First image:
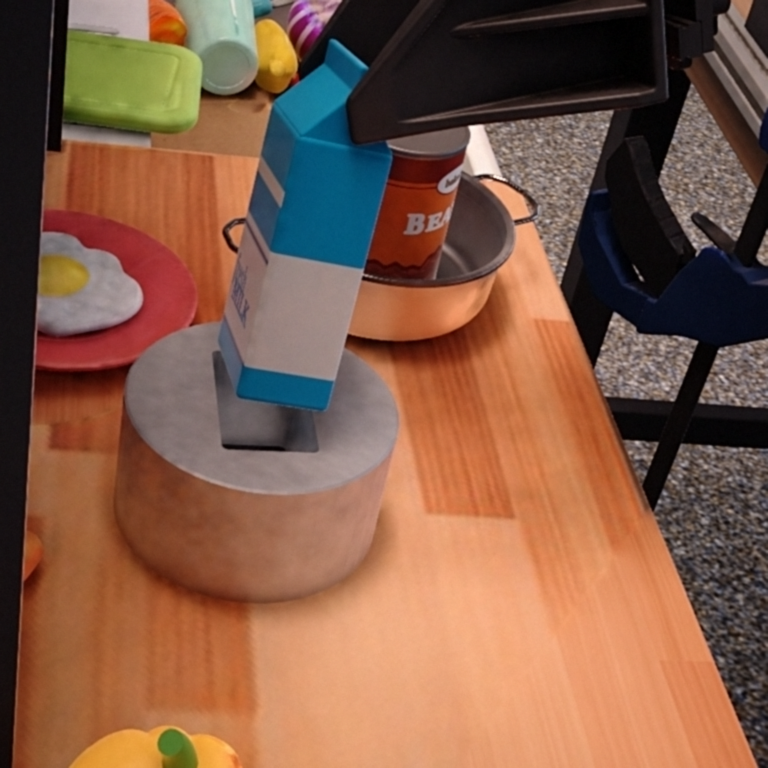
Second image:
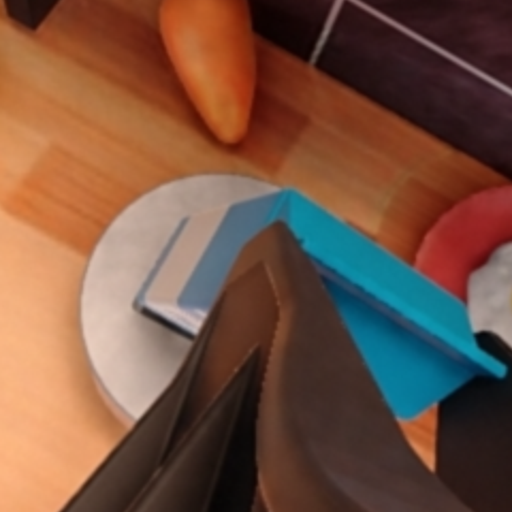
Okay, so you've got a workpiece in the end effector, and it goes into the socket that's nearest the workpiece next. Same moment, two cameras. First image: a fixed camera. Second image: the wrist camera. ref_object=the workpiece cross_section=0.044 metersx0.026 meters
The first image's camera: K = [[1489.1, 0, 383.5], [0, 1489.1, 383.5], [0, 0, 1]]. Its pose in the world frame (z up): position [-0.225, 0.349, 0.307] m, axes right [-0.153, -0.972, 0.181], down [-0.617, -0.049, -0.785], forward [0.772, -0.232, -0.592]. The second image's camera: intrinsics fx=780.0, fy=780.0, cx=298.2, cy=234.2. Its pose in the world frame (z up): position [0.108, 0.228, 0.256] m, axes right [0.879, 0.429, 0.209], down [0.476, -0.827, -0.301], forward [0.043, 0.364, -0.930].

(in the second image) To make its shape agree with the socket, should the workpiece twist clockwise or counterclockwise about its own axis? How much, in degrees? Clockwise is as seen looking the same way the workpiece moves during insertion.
Clockwise, 1 deg
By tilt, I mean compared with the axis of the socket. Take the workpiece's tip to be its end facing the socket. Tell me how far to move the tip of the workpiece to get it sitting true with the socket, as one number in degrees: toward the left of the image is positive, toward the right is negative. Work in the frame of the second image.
-11°
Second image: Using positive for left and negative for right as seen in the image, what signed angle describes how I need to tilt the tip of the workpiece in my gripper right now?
-11°
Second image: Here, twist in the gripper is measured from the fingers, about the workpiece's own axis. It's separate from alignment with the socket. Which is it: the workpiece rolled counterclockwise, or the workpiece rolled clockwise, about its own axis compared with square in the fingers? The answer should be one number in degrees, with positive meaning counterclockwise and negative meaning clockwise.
-5
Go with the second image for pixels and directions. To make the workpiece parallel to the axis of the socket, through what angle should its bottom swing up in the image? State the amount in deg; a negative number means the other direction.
-13
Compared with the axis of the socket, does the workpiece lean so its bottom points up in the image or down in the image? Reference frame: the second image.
Up
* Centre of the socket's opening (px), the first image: (263, 399)
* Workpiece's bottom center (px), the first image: (269, 377)
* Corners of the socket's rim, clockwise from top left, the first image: (211, 350), (302, 355), (320, 453), (221, 449)
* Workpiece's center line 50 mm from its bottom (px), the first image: (310, 210)
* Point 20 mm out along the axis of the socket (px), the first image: (273, 344)
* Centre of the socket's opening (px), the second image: (225, 304)
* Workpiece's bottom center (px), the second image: (228, 298)
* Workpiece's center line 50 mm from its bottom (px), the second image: (301, 303)
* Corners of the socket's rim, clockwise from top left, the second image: (177, 225), (317, 300), (275, 385), (128, 307)
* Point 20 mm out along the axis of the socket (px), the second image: (235, 287)
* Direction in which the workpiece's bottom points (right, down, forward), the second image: [-0.39, 0.05, 0.92]
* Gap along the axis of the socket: 8 mm
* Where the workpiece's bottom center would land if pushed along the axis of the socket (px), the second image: (224, 305)
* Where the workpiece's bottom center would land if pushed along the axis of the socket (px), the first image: (265, 400)
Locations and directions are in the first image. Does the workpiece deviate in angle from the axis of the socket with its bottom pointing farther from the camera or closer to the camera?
Closer
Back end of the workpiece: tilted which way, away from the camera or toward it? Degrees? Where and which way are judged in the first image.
Away from the camera, 17°
